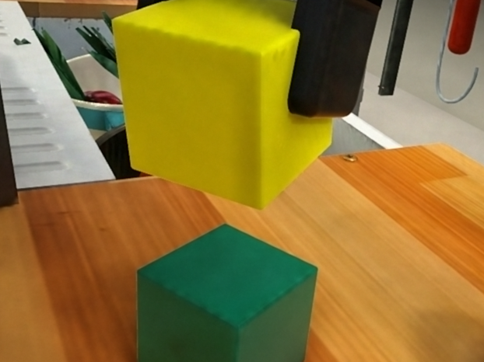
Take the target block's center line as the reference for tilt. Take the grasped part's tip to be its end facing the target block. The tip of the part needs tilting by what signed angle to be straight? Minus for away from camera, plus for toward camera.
+5.4°
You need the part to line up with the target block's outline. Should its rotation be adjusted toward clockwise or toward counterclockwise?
It should be adjusted toward clockwise.
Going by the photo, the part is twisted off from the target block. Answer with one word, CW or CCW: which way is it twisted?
CCW
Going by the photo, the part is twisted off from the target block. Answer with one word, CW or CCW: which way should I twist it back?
CW
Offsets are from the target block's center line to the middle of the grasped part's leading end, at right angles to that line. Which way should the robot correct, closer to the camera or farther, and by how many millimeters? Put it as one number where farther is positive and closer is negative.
+1.8 mm
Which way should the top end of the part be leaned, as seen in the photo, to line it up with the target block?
Right
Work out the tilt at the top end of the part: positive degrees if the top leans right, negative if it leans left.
-4.8°
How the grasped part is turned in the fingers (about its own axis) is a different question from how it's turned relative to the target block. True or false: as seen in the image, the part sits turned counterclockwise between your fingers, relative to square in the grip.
True
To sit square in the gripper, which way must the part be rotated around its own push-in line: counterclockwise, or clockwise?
It must be rotated clockwise, by 1.9 degrees.
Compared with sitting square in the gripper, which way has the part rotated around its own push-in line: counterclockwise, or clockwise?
It has rotated counterclockwise, by 1.9 degrees.
